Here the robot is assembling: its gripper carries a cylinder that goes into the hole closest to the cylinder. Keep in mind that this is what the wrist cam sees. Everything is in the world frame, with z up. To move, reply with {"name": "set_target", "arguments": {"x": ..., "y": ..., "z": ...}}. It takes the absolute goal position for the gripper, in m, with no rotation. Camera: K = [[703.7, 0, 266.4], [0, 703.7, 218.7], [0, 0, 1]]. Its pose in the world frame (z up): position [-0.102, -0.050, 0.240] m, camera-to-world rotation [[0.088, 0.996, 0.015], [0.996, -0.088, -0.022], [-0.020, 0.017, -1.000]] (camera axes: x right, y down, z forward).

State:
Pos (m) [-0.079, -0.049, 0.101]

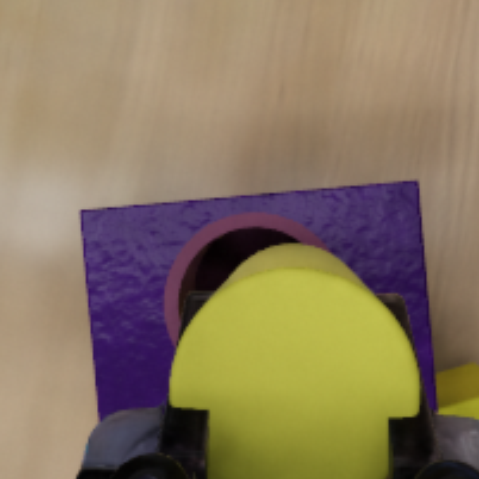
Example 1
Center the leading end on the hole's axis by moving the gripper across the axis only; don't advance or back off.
{"name": "set_target", "arguments": {"x": -0.084, "y": -0.059, "z": 0.101}}
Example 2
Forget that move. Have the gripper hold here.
{"name": "set_target", "arguments": {"x": -0.079, "y": -0.049, "z": 0.101}}
